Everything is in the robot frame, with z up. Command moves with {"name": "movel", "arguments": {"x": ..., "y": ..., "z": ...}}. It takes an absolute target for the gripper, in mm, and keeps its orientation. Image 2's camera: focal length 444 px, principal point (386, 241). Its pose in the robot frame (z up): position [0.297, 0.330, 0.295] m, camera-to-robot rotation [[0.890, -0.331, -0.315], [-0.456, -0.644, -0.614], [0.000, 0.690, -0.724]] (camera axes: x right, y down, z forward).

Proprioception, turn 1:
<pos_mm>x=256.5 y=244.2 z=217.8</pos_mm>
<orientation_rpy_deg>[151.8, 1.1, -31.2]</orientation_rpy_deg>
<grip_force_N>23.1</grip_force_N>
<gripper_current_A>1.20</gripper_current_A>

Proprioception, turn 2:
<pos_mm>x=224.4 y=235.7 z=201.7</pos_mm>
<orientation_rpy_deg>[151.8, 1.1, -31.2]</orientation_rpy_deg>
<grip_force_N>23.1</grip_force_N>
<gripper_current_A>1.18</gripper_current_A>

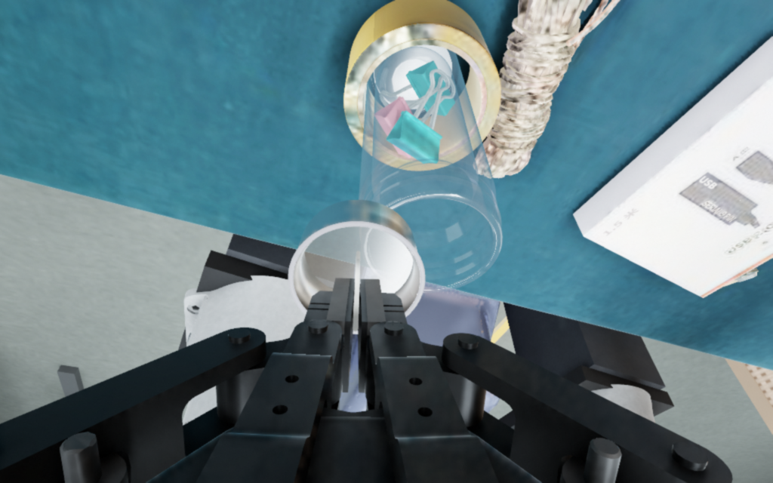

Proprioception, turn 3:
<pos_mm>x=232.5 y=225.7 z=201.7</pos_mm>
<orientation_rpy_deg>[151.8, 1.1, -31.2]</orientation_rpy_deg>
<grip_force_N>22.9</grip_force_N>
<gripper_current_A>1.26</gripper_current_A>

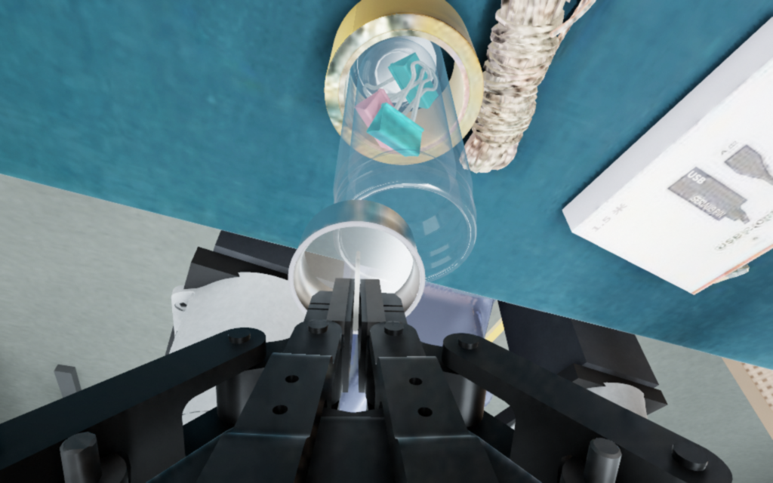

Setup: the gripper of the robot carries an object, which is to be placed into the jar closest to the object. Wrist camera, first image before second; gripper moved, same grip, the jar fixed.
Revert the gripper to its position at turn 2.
{"name": "movel", "arguments": {"x": 224.4, "y": 235.7, "z": 201.7}}

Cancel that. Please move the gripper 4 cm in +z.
{"name": "movel", "arguments": {"x": 232.5, "y": 225.7, "z": 241.7}}

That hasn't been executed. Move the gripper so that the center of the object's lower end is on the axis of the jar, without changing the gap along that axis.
{"name": "movel", "arguments": {"x": 249.4, "y": 215.9, "z": 201.7}}
